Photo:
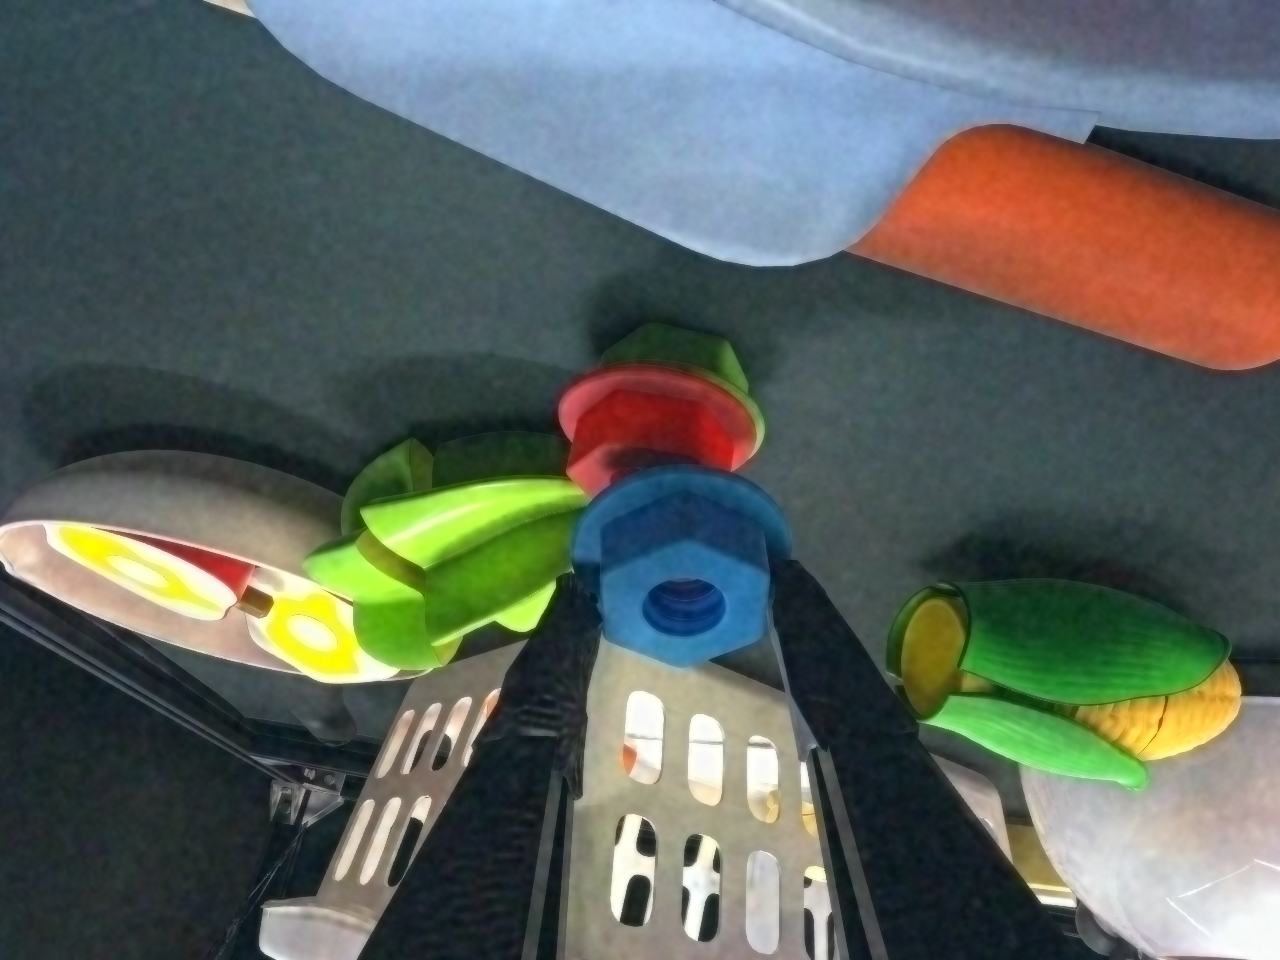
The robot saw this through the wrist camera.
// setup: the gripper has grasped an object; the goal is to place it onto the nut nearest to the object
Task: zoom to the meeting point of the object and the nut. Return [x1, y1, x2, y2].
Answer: [480, 350, 910, 780]
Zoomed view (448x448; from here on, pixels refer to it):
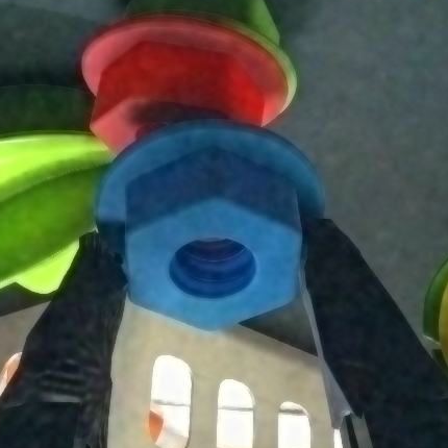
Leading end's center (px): (209, 206)
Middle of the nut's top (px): (172, 143)
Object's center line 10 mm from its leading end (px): (212, 253)
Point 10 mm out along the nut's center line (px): (161, 199)
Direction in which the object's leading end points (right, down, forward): [-0.01, -0.62, 0.79]
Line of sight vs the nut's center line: 62°
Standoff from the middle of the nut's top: 11.1 mm
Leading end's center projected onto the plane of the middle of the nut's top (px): (219, 142)
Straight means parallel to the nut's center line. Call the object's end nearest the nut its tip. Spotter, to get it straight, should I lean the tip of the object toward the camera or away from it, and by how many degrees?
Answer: Toward the camera, 24°
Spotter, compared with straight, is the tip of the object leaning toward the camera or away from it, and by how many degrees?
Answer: Away from the camera, 24°
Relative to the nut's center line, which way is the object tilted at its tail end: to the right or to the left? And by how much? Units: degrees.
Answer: 8° right
